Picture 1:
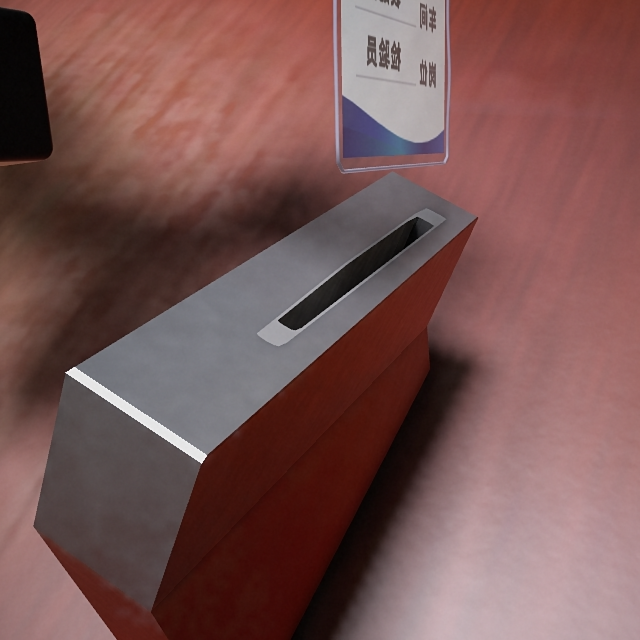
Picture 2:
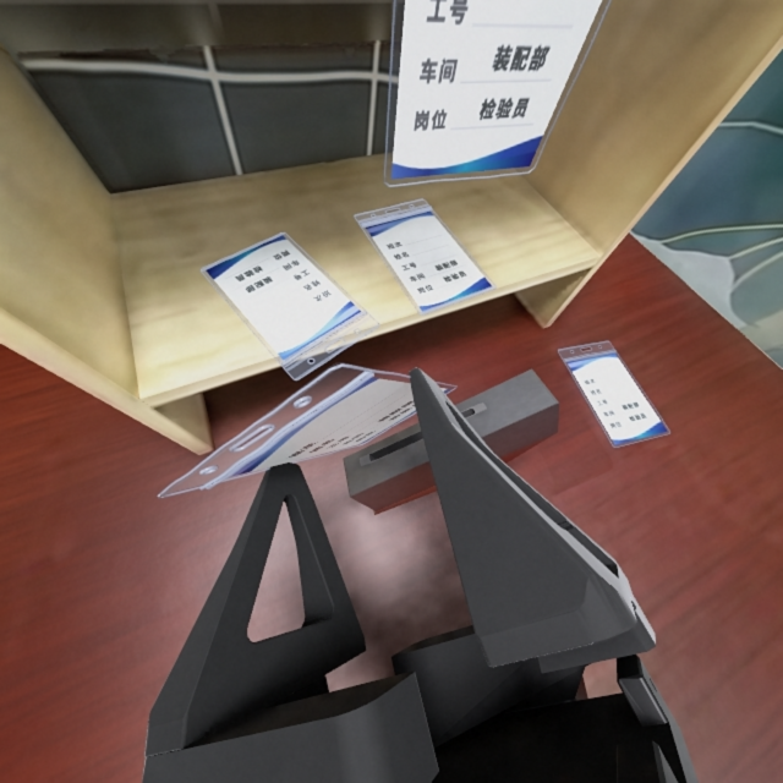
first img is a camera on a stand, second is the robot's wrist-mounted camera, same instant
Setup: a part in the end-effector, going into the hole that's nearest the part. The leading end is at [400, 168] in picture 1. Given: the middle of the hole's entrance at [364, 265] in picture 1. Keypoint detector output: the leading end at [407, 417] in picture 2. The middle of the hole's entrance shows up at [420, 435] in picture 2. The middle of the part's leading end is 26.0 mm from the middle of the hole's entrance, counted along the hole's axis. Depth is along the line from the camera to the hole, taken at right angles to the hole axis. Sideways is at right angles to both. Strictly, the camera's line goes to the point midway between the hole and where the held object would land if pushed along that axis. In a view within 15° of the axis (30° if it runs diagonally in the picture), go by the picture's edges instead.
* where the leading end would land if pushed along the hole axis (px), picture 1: [361, 264]
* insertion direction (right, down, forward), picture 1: [-0.31, 0.78, 0.54]
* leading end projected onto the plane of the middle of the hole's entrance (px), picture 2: [421, 436]
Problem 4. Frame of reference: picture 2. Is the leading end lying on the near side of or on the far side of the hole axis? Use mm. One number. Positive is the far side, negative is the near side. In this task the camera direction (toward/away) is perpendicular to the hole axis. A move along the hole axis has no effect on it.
-0.7
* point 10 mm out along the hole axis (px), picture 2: [415, 428]
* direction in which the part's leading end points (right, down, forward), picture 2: [0.41, 0.03, 0.91]
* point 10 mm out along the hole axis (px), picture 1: [378, 230]
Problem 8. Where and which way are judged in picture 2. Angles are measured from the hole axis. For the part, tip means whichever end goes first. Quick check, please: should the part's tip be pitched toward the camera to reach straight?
Yes
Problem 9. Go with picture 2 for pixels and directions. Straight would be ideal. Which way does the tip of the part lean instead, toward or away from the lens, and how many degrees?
Away from the lens, 24°
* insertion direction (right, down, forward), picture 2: [0.39, 0.52, 0.76]
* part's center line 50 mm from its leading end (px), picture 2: [366, 423]
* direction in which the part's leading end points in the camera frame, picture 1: [0.02, 0.98, 0.18]
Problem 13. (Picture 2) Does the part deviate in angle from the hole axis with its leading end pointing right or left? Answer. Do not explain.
right
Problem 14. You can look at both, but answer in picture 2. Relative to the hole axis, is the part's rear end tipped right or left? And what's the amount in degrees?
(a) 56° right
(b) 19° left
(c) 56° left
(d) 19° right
b
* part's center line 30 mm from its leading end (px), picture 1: [400, 27]
